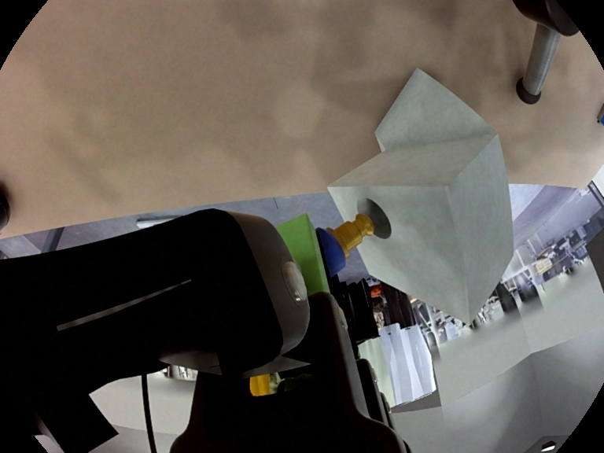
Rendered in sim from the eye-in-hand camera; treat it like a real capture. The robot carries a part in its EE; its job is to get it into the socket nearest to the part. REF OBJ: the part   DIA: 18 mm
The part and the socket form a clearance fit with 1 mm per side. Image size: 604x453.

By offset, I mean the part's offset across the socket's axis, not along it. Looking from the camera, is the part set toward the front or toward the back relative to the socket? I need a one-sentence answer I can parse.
It is set toward the front.
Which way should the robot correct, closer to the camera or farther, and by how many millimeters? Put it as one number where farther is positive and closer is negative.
+2.1 mm
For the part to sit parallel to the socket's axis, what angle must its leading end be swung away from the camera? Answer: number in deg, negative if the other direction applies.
1
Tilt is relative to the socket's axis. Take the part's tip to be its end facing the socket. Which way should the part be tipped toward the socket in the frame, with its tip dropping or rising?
rising
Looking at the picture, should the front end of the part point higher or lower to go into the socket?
higher
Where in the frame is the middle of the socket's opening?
(373, 218)
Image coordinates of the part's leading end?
(368, 222)
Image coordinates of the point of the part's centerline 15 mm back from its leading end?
(337, 243)
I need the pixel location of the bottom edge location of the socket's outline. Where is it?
(387, 238)
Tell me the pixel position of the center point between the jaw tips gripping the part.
(296, 262)
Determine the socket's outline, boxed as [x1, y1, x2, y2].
[356, 197, 391, 239]
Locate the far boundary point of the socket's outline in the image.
(365, 225)
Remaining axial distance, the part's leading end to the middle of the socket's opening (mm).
4.0 mm
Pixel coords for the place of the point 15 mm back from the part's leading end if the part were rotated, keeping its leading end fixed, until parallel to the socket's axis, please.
(338, 244)
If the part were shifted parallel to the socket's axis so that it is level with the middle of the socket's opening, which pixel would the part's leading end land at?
(375, 216)
